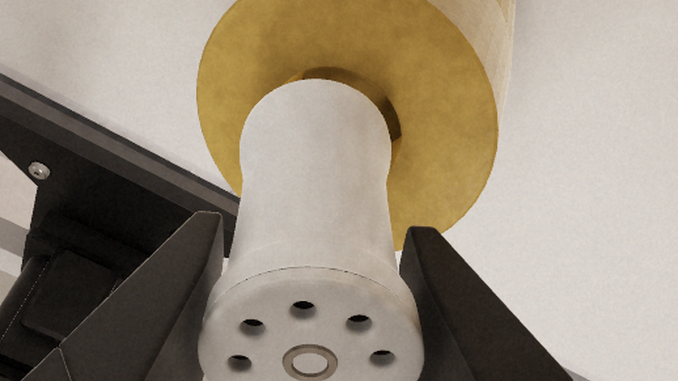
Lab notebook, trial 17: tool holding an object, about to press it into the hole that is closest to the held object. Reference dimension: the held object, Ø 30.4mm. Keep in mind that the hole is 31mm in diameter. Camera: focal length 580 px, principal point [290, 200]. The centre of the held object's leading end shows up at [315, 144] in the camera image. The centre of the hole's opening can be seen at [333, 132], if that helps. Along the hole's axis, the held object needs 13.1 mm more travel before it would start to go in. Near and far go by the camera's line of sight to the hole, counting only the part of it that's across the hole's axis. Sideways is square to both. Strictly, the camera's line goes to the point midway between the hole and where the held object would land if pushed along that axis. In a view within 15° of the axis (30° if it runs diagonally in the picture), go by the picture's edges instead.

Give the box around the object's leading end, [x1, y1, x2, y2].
[242, 76, 389, 203]
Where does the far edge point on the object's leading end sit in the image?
[282, 196]
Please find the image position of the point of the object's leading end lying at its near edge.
[352, 84]
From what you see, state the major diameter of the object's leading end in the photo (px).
147
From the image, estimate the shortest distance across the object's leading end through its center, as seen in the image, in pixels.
126
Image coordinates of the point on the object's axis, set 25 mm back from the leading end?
[313, 218]
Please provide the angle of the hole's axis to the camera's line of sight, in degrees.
32
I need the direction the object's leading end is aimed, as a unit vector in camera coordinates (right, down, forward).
[0.05, -0.59, 0.81]
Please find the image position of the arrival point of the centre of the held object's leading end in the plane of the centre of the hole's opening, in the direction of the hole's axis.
[334, 117]
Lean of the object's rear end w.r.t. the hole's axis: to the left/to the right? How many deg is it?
16 degrees right
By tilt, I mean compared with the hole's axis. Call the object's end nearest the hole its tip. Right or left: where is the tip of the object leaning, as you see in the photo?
left
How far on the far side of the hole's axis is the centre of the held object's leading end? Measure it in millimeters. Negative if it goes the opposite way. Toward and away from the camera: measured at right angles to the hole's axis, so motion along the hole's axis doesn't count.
-3.3
